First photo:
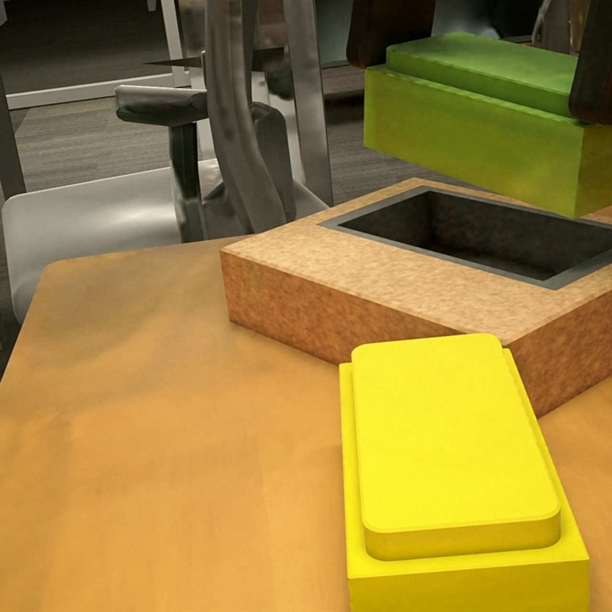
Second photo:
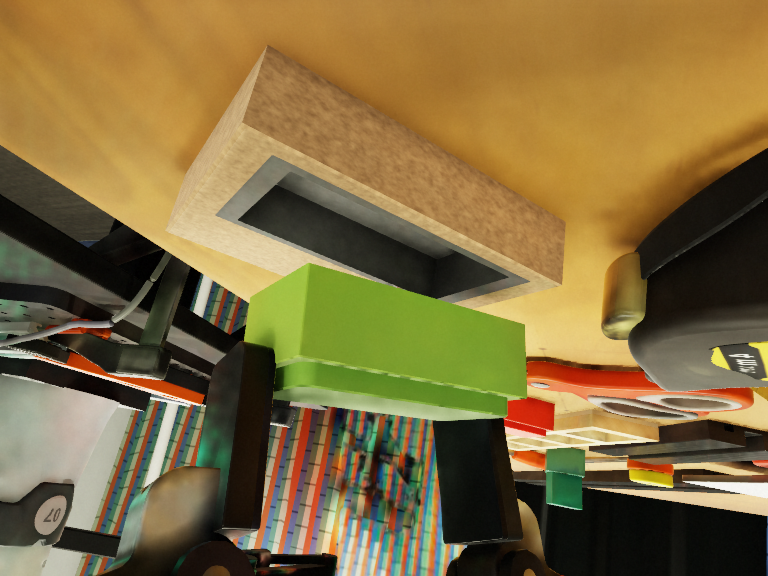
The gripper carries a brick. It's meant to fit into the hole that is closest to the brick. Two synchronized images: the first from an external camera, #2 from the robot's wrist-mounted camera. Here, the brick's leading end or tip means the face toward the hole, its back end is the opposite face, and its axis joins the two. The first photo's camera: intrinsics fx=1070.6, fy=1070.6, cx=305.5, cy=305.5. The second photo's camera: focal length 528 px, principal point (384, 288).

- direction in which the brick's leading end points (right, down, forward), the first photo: [0.01, 0.90, 0.44]
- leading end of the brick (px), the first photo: (506, 164)

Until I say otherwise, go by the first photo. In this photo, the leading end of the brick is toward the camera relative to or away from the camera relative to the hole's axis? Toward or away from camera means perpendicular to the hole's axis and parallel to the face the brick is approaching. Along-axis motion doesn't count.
toward

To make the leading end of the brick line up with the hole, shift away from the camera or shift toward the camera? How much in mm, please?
away, 1.6 mm

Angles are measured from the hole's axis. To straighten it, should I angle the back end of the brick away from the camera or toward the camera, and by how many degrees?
Away from the camera, 2.6 degrees
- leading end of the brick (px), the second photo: (391, 310)

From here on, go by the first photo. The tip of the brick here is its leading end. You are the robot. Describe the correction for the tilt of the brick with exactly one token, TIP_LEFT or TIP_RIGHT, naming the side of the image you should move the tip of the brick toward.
TIP_RIGHT

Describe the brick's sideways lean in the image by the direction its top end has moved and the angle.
Right, 6.0°
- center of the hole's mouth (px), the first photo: (479, 229)
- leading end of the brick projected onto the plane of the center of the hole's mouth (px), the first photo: (508, 230)
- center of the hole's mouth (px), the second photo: (375, 249)
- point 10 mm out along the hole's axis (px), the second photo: (368, 283)

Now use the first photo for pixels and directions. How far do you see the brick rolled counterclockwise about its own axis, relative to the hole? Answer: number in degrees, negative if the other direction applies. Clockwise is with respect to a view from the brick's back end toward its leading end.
-0.8

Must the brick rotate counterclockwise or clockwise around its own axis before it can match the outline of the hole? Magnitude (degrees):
counterclockwise, 0.8°

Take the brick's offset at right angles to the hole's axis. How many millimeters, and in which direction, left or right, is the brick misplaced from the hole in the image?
7.0 mm, right
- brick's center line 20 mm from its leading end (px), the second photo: (387, 389)
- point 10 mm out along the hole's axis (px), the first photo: (477, 189)
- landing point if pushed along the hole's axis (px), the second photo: (401, 254)
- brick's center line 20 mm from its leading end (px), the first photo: (512, 79)
